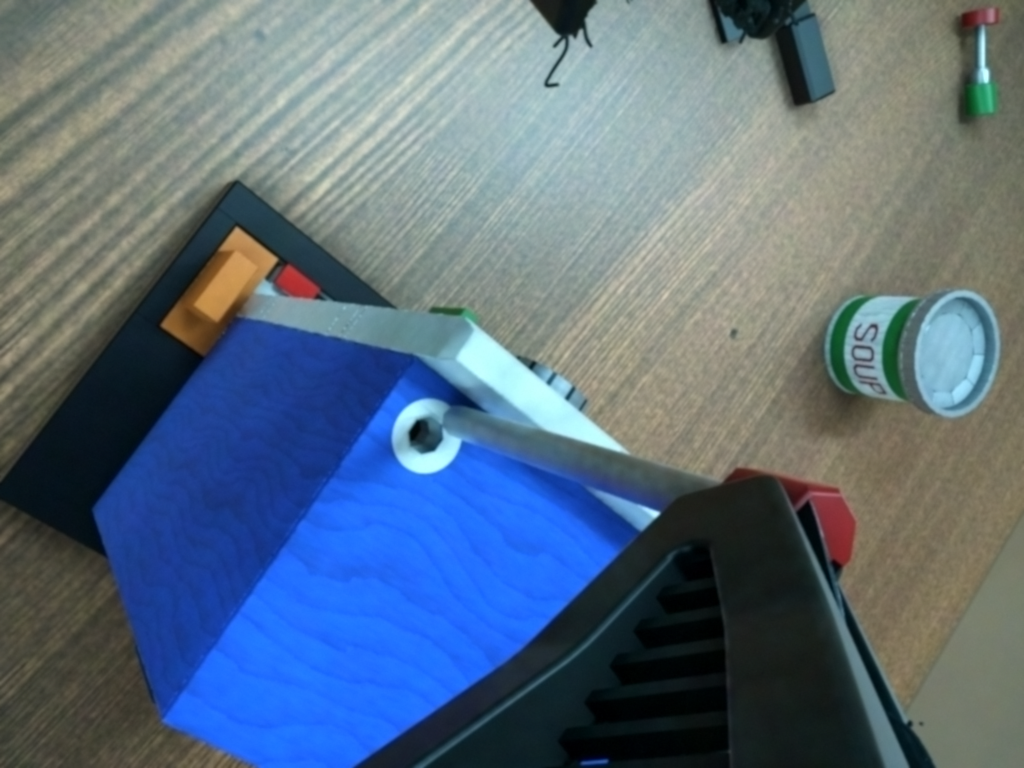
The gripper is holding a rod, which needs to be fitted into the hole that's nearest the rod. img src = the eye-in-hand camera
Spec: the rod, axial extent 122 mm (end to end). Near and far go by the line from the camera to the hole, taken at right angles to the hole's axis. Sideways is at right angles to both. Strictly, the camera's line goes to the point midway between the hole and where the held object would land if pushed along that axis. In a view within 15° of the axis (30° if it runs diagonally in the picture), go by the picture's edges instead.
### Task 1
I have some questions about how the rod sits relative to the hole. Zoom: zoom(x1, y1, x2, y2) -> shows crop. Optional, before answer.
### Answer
zoom(380, 360, 500, 480)
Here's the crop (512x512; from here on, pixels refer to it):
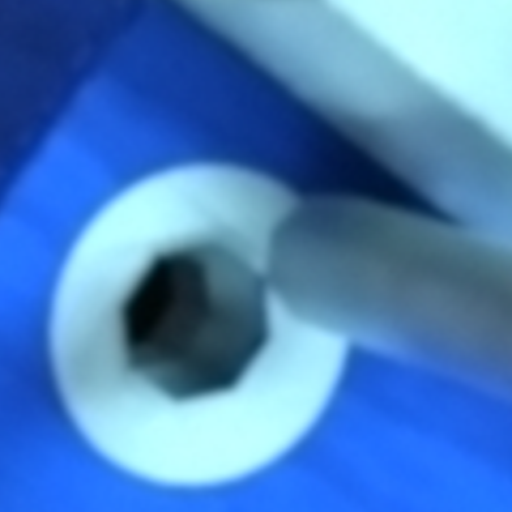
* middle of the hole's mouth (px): (203, 324)
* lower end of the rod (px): (292, 248)
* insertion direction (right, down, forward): [-0.47, -0.11, 0.88]
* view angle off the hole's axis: 25°
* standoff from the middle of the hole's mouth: 0.19 cm
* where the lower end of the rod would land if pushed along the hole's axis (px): (278, 243)
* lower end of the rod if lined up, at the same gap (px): (216, 329)
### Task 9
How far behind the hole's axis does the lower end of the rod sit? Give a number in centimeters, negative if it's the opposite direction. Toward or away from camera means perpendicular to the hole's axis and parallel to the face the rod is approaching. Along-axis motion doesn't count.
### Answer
0.26
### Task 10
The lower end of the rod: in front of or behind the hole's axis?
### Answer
behind
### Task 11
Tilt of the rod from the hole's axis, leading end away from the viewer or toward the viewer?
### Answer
away
